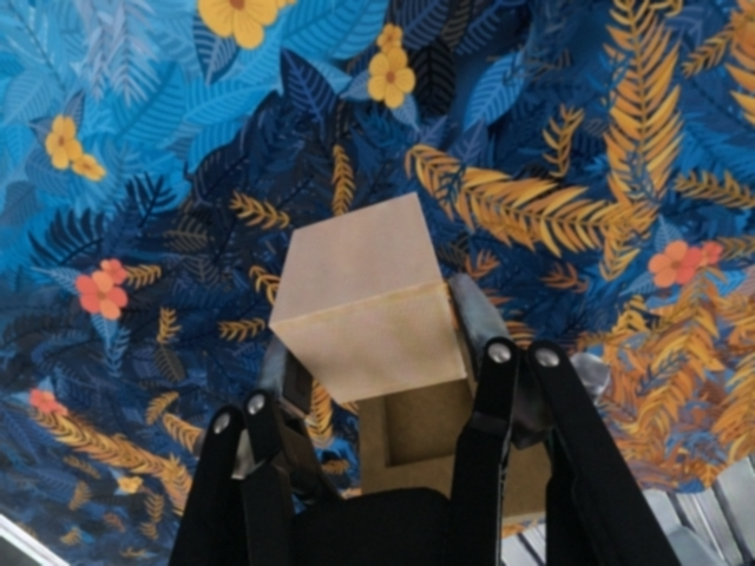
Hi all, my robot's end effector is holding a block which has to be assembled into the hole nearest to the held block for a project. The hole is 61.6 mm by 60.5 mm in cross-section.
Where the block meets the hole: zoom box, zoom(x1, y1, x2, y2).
zoom(250, 200, 600, 550)
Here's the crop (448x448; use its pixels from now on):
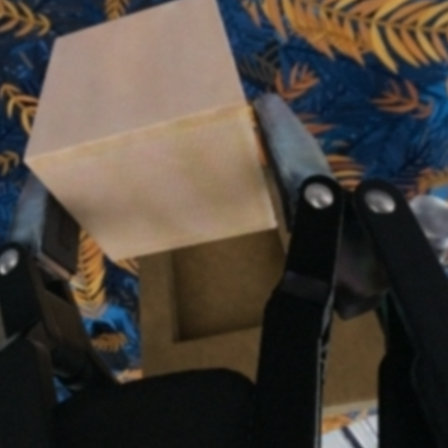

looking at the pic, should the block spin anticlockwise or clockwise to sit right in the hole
anticlockwise

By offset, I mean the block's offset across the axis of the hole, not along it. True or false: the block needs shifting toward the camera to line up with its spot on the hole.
True

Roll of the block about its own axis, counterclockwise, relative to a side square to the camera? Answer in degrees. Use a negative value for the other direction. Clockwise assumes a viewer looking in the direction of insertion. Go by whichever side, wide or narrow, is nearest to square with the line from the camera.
-15

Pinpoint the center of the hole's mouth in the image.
(225, 265)

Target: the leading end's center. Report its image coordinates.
(183, 177)

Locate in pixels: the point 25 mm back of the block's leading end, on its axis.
(164, 137)

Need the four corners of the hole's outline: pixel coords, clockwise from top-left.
(162, 225), (269, 199), (307, 317), (172, 343)

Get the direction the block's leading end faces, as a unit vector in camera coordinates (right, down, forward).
[0.31, 0.69, 0.65]

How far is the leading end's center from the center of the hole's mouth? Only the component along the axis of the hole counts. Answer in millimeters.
69.6 mm

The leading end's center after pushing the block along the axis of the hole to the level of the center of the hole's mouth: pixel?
(220, 255)

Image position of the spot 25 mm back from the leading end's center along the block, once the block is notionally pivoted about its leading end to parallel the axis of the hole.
(165, 137)

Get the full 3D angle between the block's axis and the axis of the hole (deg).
1°

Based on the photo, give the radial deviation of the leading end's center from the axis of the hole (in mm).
5.9 mm
